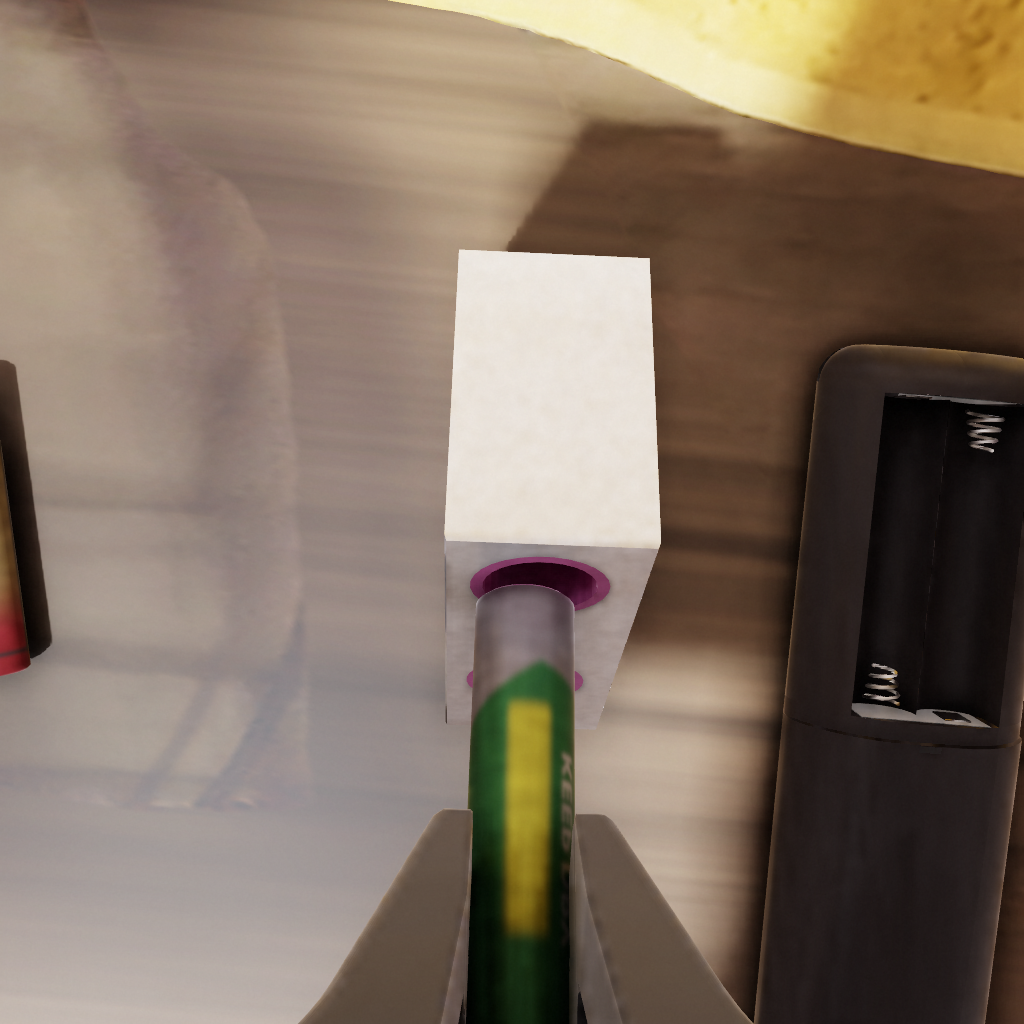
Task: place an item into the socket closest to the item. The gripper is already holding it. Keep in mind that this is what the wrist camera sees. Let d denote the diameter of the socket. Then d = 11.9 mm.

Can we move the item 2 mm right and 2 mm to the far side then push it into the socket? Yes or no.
No. That move goes the wrong way. Tilt the item's back end 2° to the far side, pivoting on its leading end. Shift the item 2 mm right and 2 mm to the near side. Then push it straight in.
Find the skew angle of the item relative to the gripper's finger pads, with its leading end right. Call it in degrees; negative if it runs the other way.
0
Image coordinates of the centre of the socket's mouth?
(540, 587)
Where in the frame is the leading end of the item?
(525, 602)
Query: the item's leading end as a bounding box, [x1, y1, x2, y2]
[476, 580, 574, 623]
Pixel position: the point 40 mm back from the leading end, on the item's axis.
(516, 1012)
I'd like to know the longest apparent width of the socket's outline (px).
116 px
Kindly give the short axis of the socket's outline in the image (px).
47 px
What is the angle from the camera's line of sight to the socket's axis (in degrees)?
66°
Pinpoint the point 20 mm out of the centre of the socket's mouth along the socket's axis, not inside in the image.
(538, 778)
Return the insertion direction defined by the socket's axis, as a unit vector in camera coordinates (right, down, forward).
[0.02, -0.88, 0.47]
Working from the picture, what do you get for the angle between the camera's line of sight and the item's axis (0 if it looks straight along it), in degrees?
64°
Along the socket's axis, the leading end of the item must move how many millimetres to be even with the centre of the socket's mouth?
1 mm
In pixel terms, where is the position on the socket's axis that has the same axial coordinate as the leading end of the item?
(539, 593)
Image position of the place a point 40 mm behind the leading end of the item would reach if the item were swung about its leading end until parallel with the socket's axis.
(518, 1014)
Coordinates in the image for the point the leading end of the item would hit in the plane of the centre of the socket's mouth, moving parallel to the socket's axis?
(525, 595)
